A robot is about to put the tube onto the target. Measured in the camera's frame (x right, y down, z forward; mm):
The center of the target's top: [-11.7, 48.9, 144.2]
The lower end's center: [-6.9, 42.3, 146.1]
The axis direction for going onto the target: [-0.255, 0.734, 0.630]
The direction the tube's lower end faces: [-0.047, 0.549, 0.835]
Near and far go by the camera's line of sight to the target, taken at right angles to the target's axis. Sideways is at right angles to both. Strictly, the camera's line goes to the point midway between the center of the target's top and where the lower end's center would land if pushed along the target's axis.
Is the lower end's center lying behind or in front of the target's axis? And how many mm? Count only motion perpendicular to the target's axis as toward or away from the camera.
Behind, 6.6 mm
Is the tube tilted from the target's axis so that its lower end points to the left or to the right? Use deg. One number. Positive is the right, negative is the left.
6
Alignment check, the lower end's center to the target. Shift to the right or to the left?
Left
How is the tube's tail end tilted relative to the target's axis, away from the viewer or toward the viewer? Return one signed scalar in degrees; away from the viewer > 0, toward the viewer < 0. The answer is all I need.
-19
